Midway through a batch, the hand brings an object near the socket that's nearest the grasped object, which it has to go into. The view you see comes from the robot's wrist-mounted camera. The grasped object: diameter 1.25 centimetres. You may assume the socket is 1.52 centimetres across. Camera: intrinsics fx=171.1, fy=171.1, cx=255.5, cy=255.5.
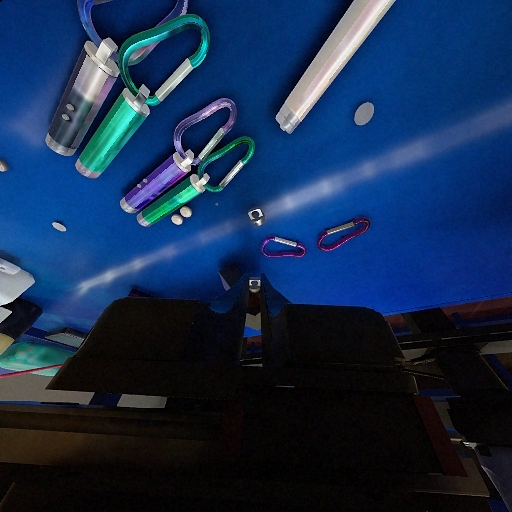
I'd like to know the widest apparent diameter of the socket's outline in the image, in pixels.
17

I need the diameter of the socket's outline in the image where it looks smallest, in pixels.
14

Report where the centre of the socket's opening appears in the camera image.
(253, 298)

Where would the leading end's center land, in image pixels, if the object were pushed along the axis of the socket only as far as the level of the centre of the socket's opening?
(255, 291)

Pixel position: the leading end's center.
(254, 288)

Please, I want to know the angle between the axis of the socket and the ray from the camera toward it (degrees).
32

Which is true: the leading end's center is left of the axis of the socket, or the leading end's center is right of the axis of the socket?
Right

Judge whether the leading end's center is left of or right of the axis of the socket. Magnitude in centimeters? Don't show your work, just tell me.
0.3 cm right

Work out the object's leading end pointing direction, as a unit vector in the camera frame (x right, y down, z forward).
[-0.01, 0.78, 0.63]

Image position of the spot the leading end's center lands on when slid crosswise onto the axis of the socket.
(252, 295)

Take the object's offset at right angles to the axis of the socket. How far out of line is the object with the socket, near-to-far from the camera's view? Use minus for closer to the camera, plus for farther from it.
+7 mm

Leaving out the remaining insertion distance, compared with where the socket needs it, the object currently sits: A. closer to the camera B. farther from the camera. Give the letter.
B

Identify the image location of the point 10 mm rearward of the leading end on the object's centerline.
(254, 281)

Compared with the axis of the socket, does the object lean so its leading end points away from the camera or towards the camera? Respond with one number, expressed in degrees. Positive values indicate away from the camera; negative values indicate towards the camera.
-5

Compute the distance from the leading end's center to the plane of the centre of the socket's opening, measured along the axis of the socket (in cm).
0.5

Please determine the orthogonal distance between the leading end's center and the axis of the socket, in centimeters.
0.7
